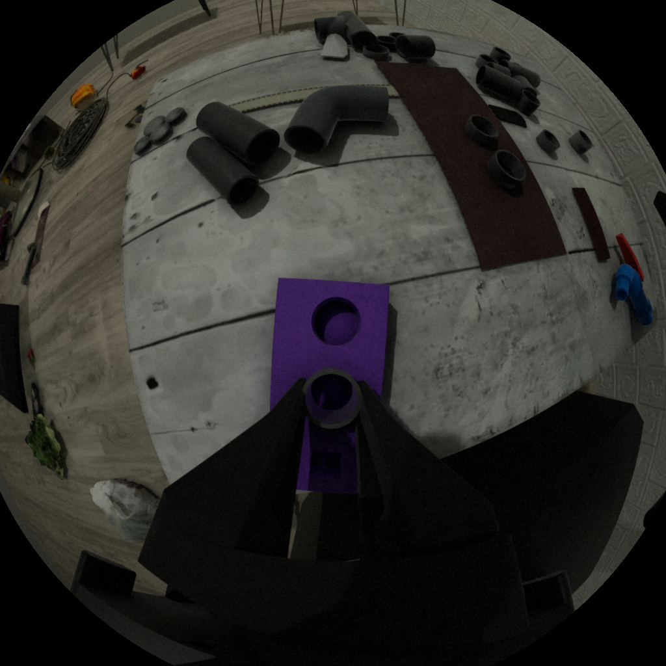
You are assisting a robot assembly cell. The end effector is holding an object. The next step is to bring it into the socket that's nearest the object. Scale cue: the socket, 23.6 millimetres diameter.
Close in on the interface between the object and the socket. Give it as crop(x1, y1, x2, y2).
crop(280, 330, 390, 440)
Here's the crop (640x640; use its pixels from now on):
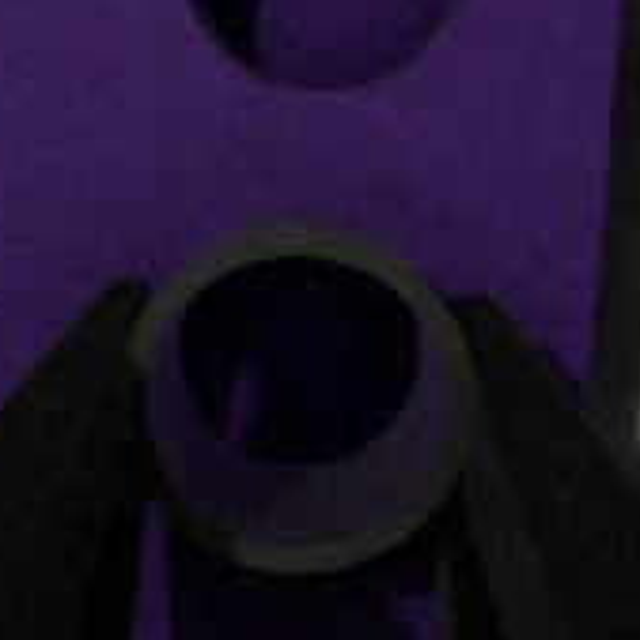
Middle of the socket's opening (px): [293, 399]
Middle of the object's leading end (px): [299, 349]
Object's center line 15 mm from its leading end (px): [297, 380]
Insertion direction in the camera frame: [0.02, 0.01, 1.00]
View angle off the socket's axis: 14°
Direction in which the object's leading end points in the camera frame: [0.00, 0.08, 1.00]
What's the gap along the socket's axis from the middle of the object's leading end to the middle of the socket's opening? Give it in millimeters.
Can't tell exactly when looking along the axis: about 0 to 6 mm. A side view would help.
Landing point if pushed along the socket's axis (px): [300, 341]
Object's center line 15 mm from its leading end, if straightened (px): [294, 394]
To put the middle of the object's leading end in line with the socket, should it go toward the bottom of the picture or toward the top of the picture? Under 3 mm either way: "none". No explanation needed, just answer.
Down
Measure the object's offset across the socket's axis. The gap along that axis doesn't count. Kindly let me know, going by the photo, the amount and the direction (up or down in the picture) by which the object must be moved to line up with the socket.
Down, 5 mm
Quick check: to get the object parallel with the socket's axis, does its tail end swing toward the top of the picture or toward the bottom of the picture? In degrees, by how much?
Down, 4°
